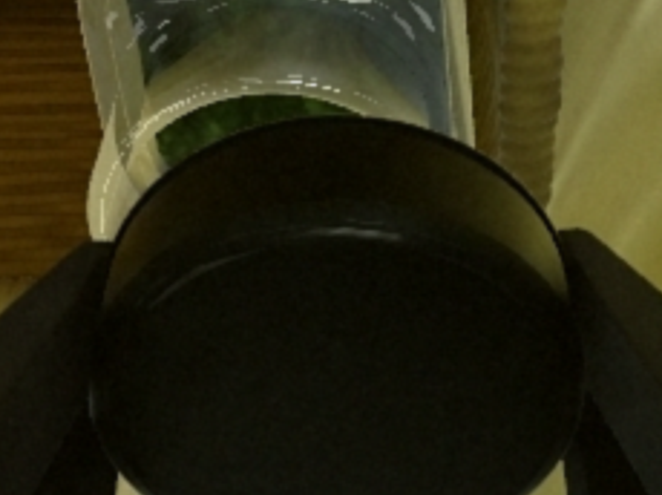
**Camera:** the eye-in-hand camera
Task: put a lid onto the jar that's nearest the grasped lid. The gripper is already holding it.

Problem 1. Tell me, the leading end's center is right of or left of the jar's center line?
Right
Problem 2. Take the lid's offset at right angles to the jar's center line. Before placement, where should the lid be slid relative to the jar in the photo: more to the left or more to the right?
It should be slid more to the left.
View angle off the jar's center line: 41 deg
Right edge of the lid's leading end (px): [565, 313]
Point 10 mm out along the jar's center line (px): [268, 304]
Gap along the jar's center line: 7.7 mm
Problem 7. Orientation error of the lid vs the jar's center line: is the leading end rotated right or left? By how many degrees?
Left, 1 deg
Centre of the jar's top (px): [275, 232]
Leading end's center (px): [337, 304]
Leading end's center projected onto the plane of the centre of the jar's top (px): [339, 249]
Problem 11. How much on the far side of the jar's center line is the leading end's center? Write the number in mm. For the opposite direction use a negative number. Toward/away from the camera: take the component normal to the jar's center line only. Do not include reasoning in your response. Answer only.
1.7
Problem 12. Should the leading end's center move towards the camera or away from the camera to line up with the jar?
Towards
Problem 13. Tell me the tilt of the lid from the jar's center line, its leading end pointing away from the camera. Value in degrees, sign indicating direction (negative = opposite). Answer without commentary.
1
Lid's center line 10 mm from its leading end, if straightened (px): [335, 385]
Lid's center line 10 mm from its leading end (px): [337, 383]
